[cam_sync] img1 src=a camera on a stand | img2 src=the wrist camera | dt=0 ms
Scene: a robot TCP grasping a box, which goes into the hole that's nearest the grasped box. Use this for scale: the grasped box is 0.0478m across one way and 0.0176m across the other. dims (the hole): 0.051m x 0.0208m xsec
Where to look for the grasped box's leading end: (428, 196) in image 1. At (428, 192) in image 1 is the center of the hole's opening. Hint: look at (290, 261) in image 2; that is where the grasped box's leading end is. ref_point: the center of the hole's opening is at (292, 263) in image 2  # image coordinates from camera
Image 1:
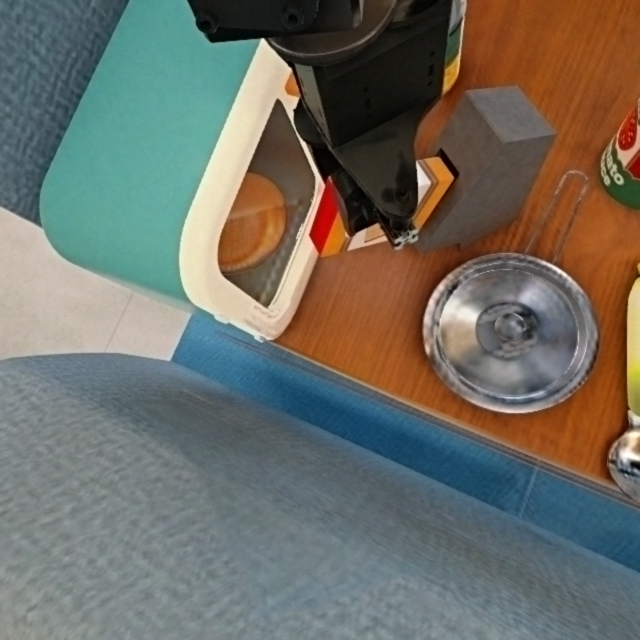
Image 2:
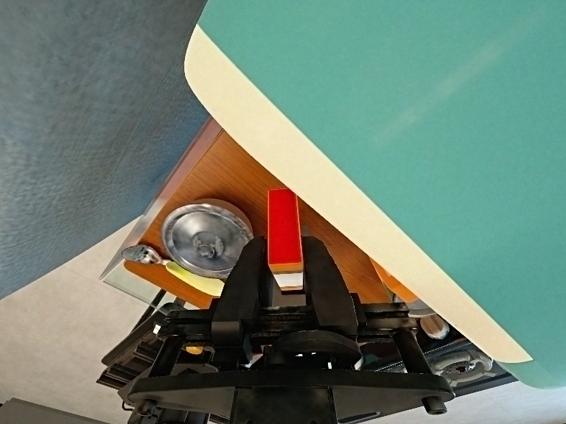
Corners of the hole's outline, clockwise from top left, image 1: (440, 146), (460, 174), (418, 232), (403, 207)
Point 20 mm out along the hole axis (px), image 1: (402, 198)
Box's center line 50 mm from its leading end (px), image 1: (359, 212)
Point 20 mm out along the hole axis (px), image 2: (291, 255)
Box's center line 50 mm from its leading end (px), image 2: (286, 238)
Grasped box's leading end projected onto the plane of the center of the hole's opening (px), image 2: (290, 261)
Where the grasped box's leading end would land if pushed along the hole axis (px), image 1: (429, 196)
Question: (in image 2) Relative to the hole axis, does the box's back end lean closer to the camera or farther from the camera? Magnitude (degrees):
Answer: Farther, 0.5°
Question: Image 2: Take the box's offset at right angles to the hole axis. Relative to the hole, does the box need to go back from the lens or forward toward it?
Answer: Forward toward the lens, 1.7 mm.
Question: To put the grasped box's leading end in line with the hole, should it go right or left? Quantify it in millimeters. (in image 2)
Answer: Right, 1.8 mm
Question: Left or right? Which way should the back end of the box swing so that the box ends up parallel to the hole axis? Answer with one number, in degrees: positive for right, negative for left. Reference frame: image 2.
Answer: -0.2
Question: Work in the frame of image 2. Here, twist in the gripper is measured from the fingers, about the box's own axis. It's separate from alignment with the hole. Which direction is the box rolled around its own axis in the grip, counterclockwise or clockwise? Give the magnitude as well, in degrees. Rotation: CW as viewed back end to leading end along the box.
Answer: Counterclockwise, 0.8°
